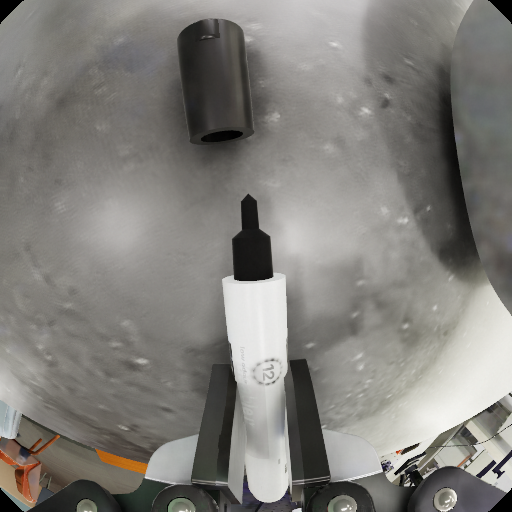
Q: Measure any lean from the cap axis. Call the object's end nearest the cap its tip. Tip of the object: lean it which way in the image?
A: Left

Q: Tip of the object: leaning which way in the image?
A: Right

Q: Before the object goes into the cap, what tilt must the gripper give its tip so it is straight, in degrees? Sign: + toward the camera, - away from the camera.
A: +10°

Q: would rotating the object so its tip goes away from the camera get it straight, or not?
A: no

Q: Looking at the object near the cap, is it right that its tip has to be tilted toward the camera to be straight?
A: Yes

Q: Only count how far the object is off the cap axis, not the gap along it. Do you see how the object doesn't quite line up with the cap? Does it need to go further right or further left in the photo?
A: It needs to go further left.
